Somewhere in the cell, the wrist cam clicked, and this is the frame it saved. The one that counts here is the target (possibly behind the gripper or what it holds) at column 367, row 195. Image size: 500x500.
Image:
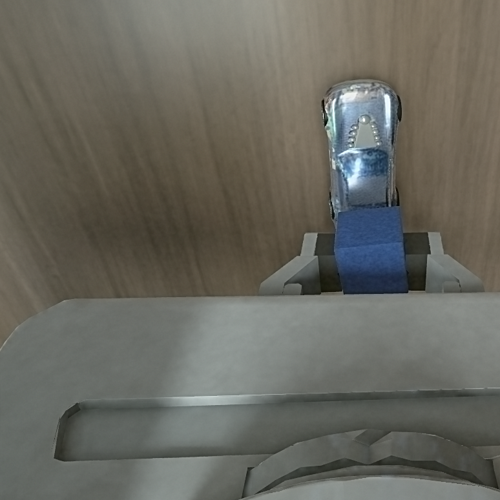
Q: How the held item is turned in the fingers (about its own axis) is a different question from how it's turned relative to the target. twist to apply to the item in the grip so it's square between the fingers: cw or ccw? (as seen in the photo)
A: cw
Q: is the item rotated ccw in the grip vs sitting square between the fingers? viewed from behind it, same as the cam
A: yes
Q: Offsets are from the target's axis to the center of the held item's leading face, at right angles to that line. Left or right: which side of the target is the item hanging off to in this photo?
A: left
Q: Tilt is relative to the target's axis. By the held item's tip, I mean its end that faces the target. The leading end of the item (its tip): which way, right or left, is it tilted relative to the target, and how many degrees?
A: Right, 9°
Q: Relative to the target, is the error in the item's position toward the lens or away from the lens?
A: Away from the lens
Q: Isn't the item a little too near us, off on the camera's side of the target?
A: No
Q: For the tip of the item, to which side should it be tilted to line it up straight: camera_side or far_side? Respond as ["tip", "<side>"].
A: ["tip", "camera_side"]
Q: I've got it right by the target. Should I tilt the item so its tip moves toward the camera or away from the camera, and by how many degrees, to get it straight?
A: Tip toward the camera, 3°
